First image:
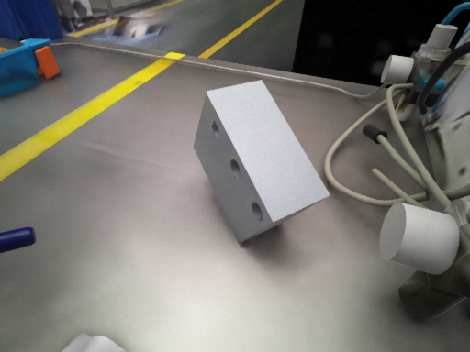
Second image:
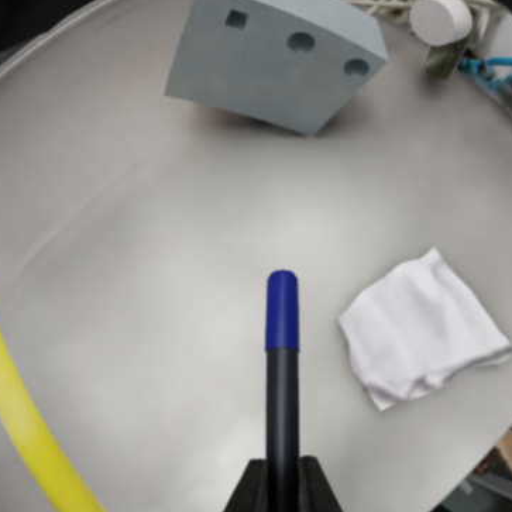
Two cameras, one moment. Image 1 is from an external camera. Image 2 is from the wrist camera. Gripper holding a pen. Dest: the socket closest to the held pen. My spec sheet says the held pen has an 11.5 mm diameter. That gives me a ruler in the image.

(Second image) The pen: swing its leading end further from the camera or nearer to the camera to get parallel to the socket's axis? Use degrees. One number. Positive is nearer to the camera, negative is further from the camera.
11

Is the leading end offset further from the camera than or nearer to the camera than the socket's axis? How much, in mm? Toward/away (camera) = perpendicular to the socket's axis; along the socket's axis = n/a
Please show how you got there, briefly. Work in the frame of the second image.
The second image: leading end at (282, 275), socket at (300, 42)
The first image: leading end at (34, 234), socket at (235, 168)
Let g be the gap along the axis, d the offset away from the second image's camera, and s the offset to the right in the second image
s ≈ -6.6 mm
In the second image it looks 77.0 mm out along the axis: 0.56 g + 0.83 d + 0.02 s = 77.0
In the first image it looks 125.2 mm out along the axis: 0.92 g + 0.28 d - 0.28 s = 125.2
Solving: g = 133.1 mm, d = 3.1 mm
Final answer: 3.1 mm further
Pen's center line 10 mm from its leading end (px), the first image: (12, 240)
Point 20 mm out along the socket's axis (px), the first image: (211, 176)
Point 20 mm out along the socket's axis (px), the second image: (301, 63)
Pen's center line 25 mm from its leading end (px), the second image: (282, 343)
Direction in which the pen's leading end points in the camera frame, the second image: [-0.01, -0.93, 0.37]
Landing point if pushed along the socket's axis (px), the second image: (288, 47)
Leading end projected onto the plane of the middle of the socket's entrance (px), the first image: (231, 167)

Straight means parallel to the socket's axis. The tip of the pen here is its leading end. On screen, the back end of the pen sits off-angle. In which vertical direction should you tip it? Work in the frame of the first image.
Down
